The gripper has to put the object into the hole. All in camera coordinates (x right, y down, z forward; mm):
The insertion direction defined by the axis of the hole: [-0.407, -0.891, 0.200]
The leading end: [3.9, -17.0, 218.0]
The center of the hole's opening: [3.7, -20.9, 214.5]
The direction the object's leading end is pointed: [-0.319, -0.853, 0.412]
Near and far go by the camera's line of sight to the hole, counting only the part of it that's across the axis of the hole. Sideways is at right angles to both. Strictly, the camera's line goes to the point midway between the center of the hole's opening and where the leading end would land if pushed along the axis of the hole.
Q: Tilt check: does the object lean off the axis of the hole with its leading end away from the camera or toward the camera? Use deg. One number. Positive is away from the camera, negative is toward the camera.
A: 13

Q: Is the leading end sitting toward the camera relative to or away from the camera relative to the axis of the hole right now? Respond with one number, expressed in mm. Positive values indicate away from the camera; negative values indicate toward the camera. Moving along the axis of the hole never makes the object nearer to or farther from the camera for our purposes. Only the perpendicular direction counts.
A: 4.1

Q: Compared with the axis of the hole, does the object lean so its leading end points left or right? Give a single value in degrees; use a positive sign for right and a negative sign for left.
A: 3

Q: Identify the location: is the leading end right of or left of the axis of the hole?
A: left
